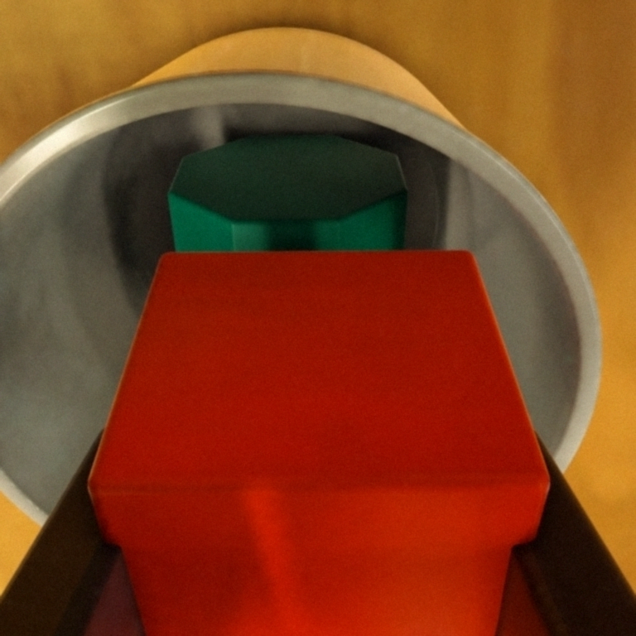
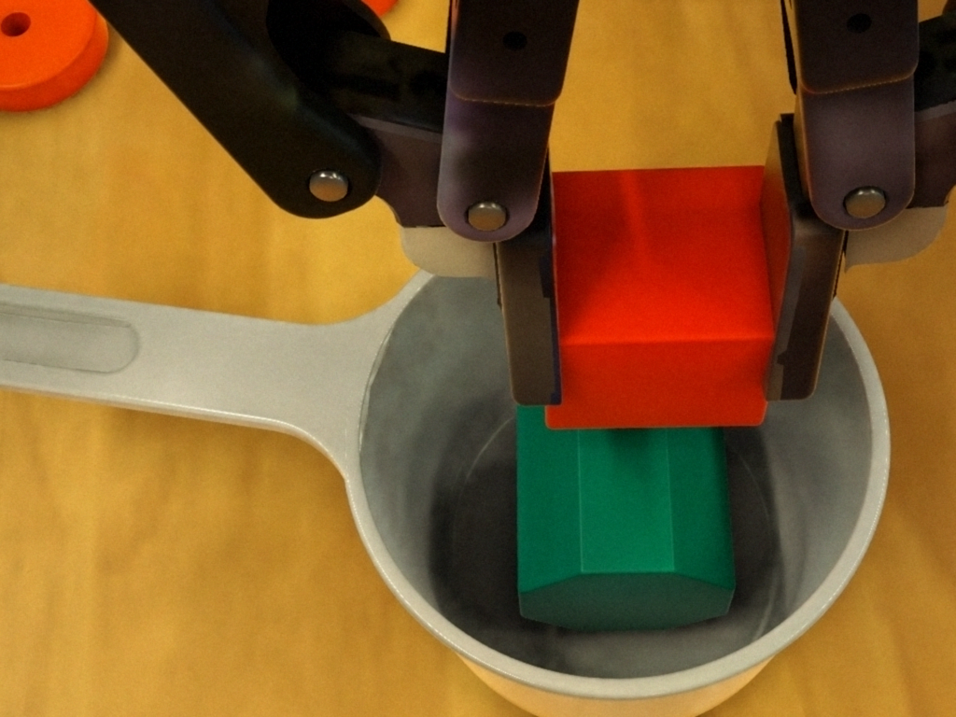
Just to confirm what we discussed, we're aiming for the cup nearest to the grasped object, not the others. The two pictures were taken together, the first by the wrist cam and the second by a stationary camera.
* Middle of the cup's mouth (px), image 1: (267, 410)
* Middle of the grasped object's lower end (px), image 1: (317, 350)
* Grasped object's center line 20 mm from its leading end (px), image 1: (318, 475)
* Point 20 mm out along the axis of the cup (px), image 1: (254, 534)
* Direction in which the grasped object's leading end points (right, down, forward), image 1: [0.00, -0.56, 0.83]
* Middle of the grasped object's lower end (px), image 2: (650, 348)
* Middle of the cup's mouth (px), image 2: (611, 424)
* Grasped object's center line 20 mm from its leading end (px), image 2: (655, 290)
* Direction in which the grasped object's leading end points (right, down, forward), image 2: [0.07, 0.43, 0.90]
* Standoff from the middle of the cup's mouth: 2.6 mm
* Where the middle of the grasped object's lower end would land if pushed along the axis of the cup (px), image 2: (650, 355)
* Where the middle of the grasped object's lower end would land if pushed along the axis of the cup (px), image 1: (317, 337)
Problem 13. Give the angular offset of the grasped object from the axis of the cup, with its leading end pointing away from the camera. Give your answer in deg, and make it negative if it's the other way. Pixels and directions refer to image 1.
-0.3
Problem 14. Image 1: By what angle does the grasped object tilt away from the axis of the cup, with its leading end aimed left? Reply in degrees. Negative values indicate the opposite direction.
0.9
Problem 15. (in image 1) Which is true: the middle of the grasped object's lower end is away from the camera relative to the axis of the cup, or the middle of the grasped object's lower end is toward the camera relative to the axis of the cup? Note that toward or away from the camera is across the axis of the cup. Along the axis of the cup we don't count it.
Toward
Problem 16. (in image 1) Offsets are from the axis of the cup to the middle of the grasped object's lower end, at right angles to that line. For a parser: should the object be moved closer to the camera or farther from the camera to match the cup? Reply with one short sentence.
It should be moved farther from the camera.
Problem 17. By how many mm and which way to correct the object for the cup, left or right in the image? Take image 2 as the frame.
6.1 mm left
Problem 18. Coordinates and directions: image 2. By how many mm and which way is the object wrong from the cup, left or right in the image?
6.1 mm right
